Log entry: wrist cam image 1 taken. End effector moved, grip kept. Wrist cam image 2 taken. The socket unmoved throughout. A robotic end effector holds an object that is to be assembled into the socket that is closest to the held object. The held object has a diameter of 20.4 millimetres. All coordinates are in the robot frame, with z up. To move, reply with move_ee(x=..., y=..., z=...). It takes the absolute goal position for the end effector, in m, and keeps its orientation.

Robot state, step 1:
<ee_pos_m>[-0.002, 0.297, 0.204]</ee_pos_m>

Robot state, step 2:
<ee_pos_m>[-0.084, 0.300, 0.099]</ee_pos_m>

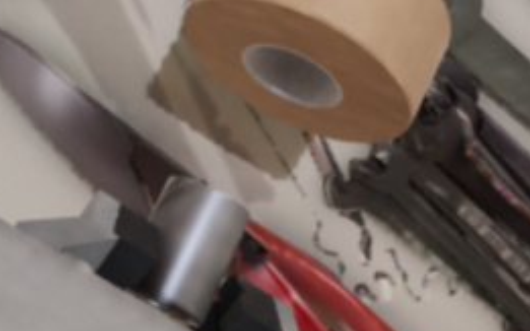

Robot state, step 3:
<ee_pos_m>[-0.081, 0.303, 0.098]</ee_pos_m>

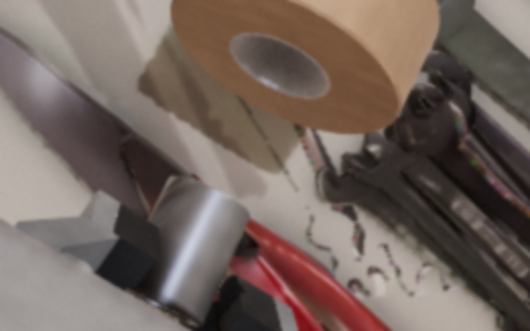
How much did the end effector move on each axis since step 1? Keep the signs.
[-0.079, 0.006, -0.106]
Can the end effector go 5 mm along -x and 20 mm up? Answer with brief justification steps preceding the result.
Now at [-0.081, 0.303, 0.098]
Move by [-0.005, 0.000, 0.020]
x: -0.081 - 0.005 = -0.086
y: 0.303 + 0.000 = 0.303
z: 0.098 + 0.020 = 0.118
So: move_ee(x=-0.086, y=0.303, z=0.118)
